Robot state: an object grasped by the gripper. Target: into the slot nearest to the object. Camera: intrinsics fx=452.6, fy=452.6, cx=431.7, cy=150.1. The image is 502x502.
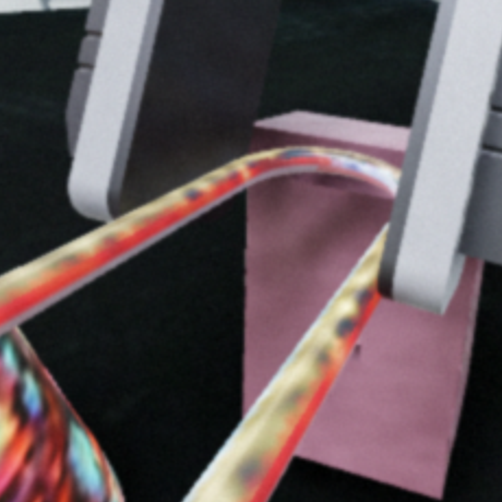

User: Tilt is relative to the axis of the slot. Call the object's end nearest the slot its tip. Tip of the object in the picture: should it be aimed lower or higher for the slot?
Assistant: lower
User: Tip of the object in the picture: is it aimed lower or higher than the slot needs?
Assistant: higher
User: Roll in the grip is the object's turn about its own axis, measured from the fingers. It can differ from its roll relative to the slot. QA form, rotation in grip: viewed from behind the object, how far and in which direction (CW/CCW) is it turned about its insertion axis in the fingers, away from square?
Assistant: 1.5° CW
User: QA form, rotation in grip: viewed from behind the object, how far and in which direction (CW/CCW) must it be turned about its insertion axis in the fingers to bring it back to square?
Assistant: 1.5° CCW
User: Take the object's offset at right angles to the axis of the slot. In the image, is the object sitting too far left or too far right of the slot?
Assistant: Right
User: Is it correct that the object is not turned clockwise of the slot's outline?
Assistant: No
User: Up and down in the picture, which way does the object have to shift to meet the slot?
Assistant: Down
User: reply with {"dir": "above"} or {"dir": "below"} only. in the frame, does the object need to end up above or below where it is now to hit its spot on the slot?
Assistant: {"dir": "below"}
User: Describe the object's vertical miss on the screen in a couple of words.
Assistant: Too far up
